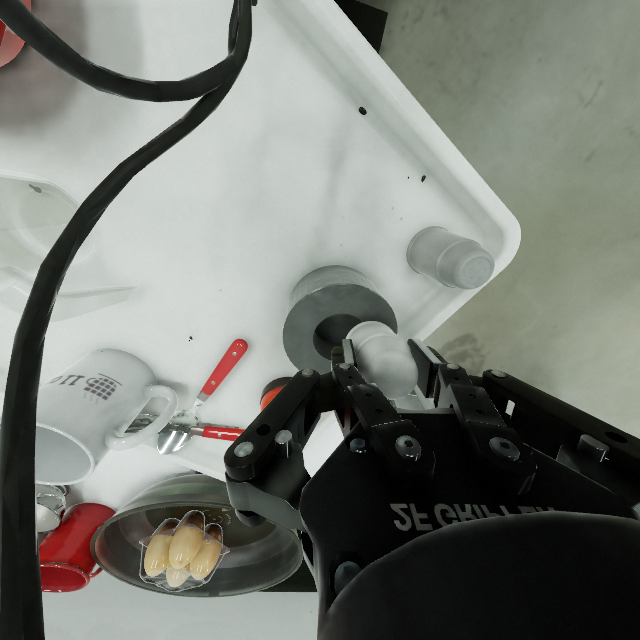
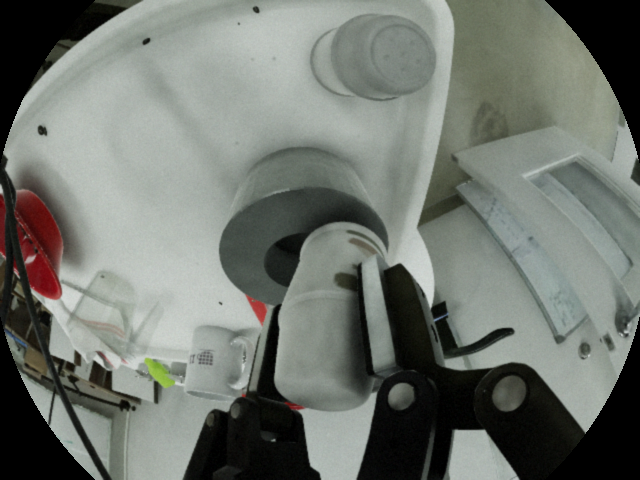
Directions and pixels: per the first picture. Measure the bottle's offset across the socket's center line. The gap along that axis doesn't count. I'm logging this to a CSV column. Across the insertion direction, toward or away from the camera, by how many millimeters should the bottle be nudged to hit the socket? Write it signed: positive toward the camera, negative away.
9
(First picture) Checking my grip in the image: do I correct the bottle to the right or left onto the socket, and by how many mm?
Left, 21 mm
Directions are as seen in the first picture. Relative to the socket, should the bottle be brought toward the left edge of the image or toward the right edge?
It should be brought toward the left edge.
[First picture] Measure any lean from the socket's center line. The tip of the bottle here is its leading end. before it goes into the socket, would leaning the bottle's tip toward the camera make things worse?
no
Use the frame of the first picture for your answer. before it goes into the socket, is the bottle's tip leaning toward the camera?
no
